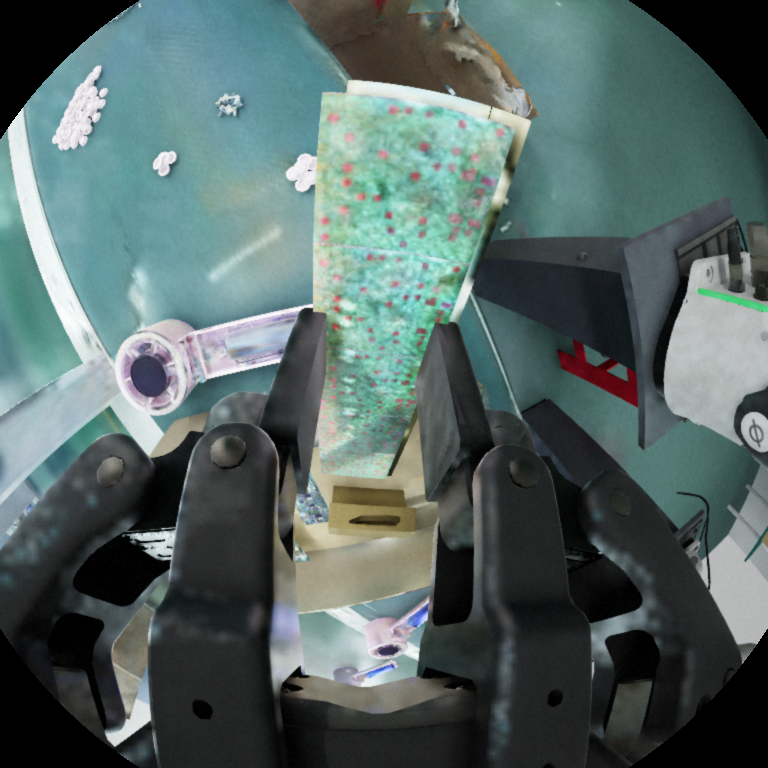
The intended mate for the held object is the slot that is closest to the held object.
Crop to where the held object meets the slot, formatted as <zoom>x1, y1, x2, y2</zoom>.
<zoom>220, 290, 500, 570</zoom>
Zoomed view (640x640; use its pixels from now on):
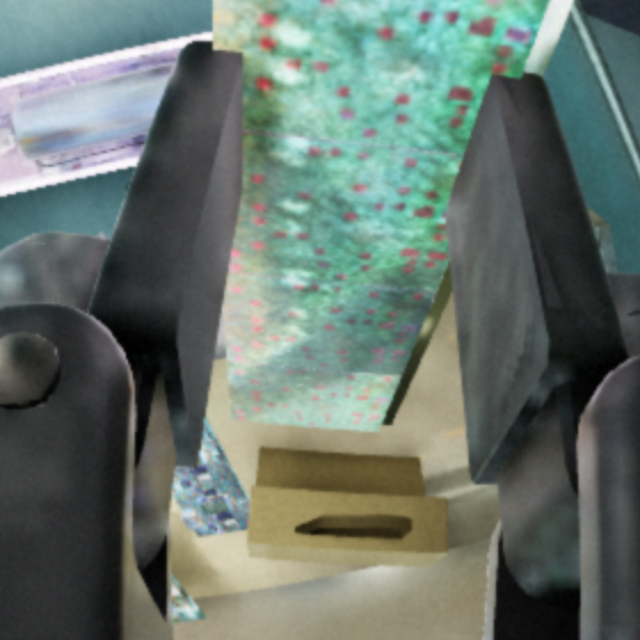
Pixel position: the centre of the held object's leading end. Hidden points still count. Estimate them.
(312, 418)
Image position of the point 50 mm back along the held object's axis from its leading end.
(335, 296)
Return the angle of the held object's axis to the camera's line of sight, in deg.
21.8°
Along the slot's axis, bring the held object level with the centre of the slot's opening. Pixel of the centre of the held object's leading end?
(296, 509)
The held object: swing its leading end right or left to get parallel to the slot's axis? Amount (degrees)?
right, 0.4°
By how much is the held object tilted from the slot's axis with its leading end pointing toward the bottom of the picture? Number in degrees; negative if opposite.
1.2
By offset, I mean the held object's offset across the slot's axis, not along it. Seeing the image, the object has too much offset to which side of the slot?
The left
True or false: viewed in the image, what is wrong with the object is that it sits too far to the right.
False
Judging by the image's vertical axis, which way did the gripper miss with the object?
Up
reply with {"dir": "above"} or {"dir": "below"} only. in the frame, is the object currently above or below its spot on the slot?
{"dir": "above"}
